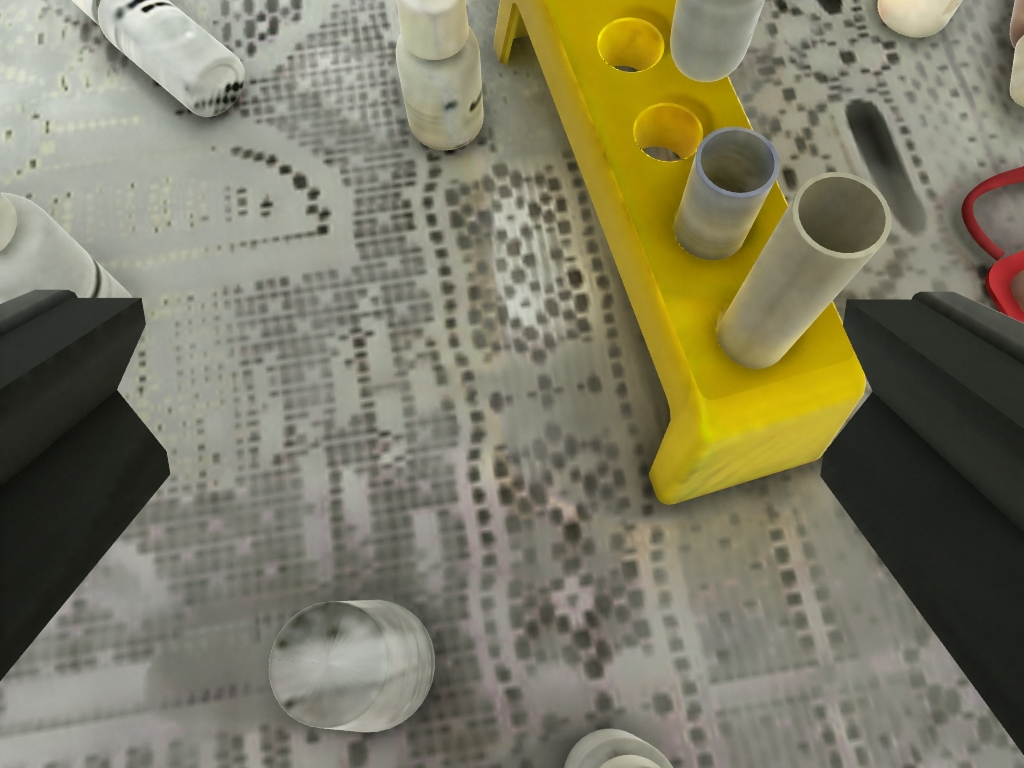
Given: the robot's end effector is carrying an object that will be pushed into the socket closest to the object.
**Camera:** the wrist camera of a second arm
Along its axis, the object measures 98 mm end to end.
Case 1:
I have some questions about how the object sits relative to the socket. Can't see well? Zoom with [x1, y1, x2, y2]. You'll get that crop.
[570, 0, 880, 310]
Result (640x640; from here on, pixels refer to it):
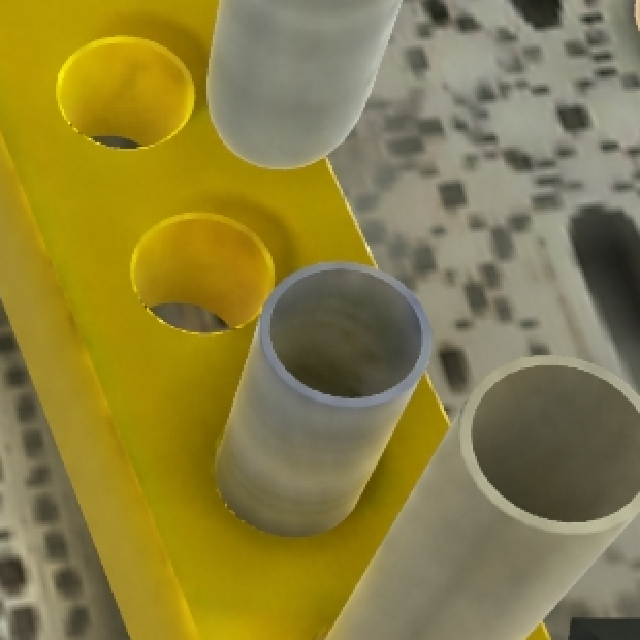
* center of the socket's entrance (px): (202,272)
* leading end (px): (278,119)
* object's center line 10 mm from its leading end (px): (294,57)
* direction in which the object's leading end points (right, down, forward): [0.07, 0.21, 0.97]
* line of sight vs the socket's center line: 37°
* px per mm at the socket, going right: 8.5
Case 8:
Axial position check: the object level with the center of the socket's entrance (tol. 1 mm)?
no
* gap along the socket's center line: 28.2 mm
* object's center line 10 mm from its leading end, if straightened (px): (300,47)
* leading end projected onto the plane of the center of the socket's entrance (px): (227,284)
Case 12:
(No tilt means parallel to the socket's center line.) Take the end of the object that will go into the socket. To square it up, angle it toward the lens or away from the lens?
Toward the lens
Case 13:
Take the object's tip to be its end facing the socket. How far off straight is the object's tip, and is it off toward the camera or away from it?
7°, away from the camera
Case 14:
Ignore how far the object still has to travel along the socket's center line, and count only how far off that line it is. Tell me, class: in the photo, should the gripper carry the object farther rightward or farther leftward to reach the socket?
It should carry it farther leftward.
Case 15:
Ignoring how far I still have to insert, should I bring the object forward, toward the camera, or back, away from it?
I should bring it back.
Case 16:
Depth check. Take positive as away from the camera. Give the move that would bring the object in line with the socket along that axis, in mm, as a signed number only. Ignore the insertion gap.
+0.8
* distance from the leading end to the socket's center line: 3.3 mm
